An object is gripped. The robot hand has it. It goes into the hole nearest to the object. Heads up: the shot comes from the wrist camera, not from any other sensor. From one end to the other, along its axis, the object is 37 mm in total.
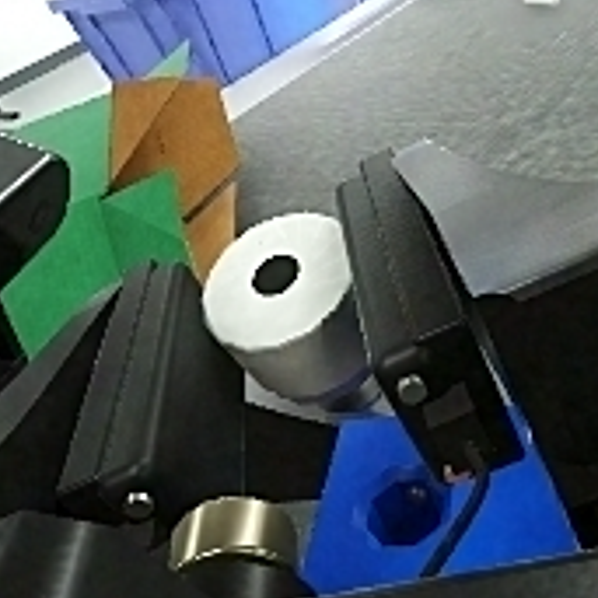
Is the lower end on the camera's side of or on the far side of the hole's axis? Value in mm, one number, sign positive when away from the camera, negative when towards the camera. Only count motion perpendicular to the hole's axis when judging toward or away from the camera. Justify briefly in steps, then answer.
Lower end at (357, 388), hole at (401, 505)
Gap along the axis ≈ 33.1 mm
Pushed straight in, it lands at (404, 495)
Its miss has a component of 7.8 px away from the camera
Scale that way ≈ 3.6 px/mm
Offset = 7.8 / 3.6 = 2.2 mm
=> +2.2
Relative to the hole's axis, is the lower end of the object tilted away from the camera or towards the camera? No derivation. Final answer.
Away
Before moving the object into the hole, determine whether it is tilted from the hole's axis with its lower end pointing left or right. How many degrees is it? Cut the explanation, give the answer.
7° right
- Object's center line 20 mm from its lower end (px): (318, 333)
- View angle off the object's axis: 35°
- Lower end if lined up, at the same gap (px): (353, 398)
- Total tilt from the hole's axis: 17°
